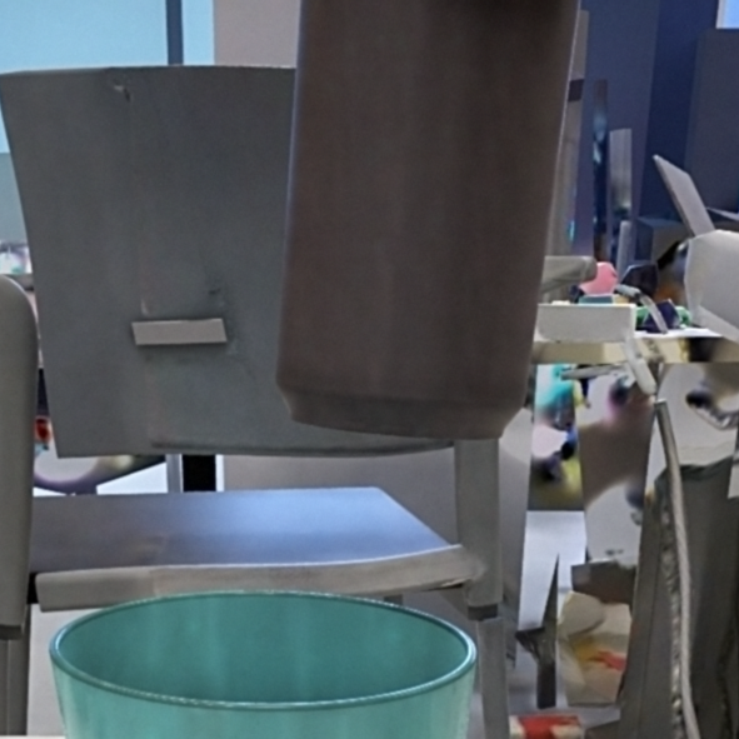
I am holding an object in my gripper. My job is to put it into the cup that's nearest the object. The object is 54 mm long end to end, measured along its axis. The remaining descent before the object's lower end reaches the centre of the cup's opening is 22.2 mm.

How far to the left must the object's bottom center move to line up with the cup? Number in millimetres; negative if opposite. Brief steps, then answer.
Bottom at (395, 428), cup at (264, 642)
Gap along the axis ≈ 22.2 mm
Pushed straight in, it lands at (389, 620)
Its miss has a component of 124.3 px to the right
Scale that way ≈ 8.61 px/mm
Offset = 124.3 / 8.61 = 14.4 mm
=> 14.4
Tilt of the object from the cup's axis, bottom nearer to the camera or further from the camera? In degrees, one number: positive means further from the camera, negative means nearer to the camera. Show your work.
Bottom at (395, 428)
30 mm back along its center line: (426, 127)
If it were straight, that would be at (405, 125)
The difference has a component of 1.3 px further from the camera
At about 1.26 px/mm, that's 1.3 / 1.26 = 1.0 mm
Its tail end leans asin(1.0 / 30) = 2° that way, so its bottom points nearer to the camera
=> -2
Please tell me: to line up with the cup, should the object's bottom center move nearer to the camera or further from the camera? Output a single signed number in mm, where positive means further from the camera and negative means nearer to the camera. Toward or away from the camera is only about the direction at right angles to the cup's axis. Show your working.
Bottom at (395, 428), cup at (264, 642)
Gap along the axis ≈ 22.2 mm
Pushed straight in, it lands at (389, 620)
Its miss has a component of 22.8 px further from the camera
Scale that way ≈ 2.29 px/mm
Offset = 22.8 / 2.29 = 10.0 mm
=> -10.0
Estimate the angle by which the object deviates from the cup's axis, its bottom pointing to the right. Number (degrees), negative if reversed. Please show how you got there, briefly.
Bottom at (395, 428)
30 mm back along its center line: (426, 127)
If it were straight, that would be at (405, 125)
The difference has a component of 21.8 px to the right
At about 9.7 px/mm, that's 21.8 / 9.7 = 2.2 mm
Its tail end leans asin(2.2 / 30) = 4° that way, so its bottom points to the left
=> -4
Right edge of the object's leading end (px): (505, 437)
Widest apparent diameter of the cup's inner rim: 403 px
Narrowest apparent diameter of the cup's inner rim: 114 px
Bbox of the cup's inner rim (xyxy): [62, 594, 464, 707]
